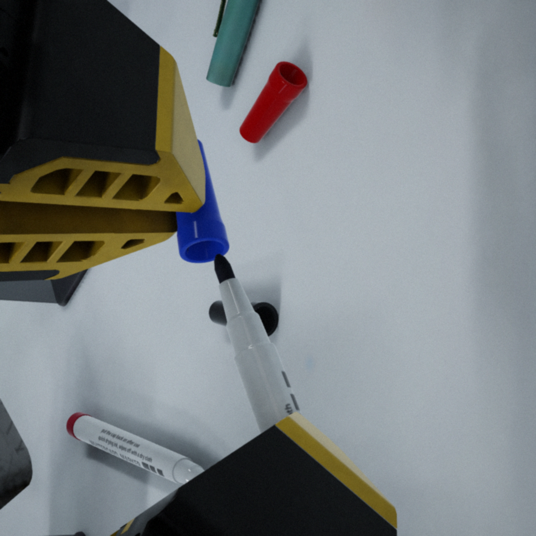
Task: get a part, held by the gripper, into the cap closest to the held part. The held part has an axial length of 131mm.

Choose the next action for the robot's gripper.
Tilt the part's back end 9° left and 7° closer to the camera, pivoting on its leading end. Move the part 3.3 mm left. Then guide it straight in.
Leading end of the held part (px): (217, 254)
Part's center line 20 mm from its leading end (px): (242, 320)
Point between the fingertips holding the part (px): (300, 439)
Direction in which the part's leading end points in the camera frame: [-0.34, -0.88, 0.34]
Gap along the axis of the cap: 2.8 mm
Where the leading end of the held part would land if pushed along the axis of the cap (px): (216, 245)
